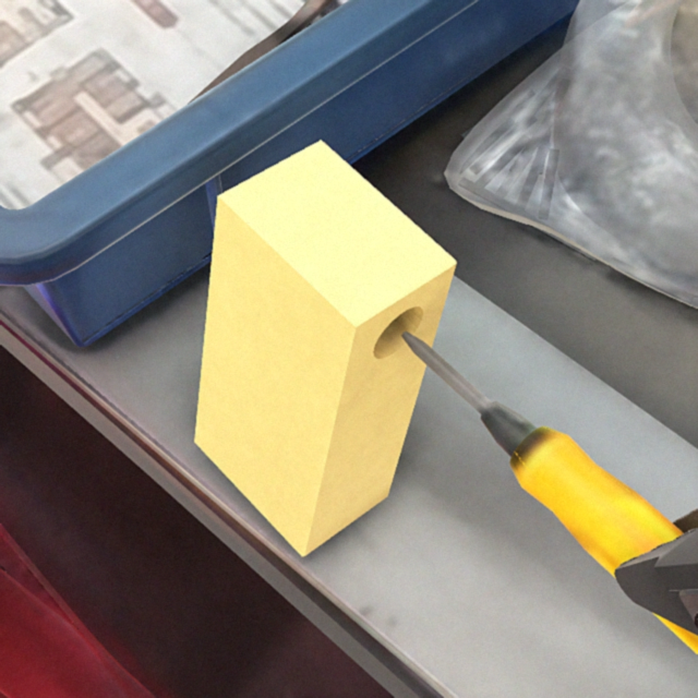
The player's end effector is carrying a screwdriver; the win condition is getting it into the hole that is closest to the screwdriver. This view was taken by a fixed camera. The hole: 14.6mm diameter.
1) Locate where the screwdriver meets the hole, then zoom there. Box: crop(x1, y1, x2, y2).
crop(330, 220, 580, 470)
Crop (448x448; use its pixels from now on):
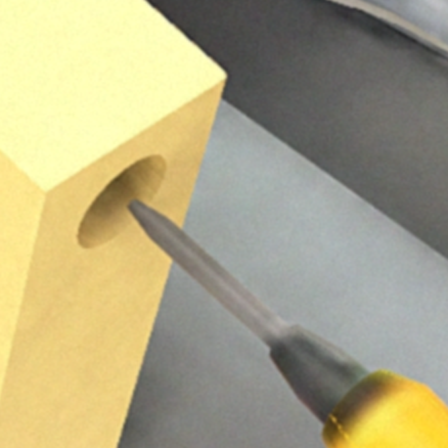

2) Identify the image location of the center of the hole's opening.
(122, 202)

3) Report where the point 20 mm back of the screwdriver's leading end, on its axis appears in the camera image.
(247, 307)

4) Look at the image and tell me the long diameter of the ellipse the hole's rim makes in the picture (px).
121

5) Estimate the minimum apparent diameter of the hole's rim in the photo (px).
44

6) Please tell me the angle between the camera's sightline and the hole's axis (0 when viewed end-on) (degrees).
68.6

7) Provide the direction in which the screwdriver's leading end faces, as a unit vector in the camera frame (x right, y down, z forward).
[-0.65, -0.61, 0.45]

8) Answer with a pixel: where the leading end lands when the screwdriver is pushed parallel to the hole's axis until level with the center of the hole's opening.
(124, 196)

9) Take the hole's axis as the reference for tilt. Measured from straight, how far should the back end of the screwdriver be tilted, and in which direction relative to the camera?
4.5°, away from the camera

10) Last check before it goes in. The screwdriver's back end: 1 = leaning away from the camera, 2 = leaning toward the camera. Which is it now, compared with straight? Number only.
2

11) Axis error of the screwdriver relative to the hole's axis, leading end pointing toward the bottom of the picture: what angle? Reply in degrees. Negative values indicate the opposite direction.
1.0

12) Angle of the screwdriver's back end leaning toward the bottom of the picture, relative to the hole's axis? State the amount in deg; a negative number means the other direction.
-1.0
